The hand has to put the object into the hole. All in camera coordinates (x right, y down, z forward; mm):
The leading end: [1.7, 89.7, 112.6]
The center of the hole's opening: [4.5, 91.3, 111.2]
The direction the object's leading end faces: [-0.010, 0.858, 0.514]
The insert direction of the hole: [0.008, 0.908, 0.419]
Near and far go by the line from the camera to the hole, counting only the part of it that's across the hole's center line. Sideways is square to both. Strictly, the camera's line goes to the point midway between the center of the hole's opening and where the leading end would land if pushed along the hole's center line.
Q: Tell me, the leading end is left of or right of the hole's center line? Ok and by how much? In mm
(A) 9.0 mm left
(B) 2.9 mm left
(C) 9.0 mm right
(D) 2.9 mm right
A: B

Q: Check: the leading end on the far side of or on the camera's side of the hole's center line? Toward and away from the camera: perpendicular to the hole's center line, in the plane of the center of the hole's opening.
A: Far side

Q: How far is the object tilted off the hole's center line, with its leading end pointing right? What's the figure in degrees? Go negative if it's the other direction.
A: -1.3

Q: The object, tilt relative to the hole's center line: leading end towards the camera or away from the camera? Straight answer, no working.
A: Away
